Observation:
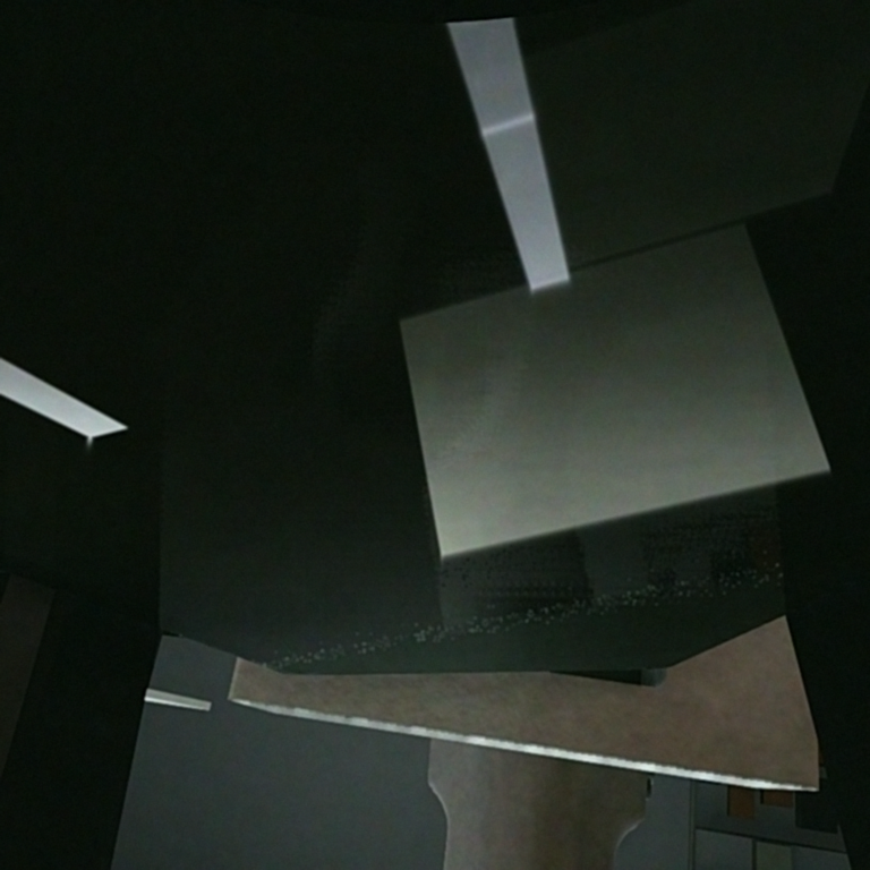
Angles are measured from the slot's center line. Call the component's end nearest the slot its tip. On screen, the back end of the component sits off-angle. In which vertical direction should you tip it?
Up

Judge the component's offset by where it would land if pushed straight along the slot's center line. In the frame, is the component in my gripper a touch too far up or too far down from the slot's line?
down

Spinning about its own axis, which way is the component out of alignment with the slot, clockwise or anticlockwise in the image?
It's out anticlockwise.

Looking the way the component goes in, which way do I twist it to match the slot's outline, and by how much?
Clockwise, 9°

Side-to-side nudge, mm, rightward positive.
2.4 mm

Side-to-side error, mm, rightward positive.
-2.4 mm
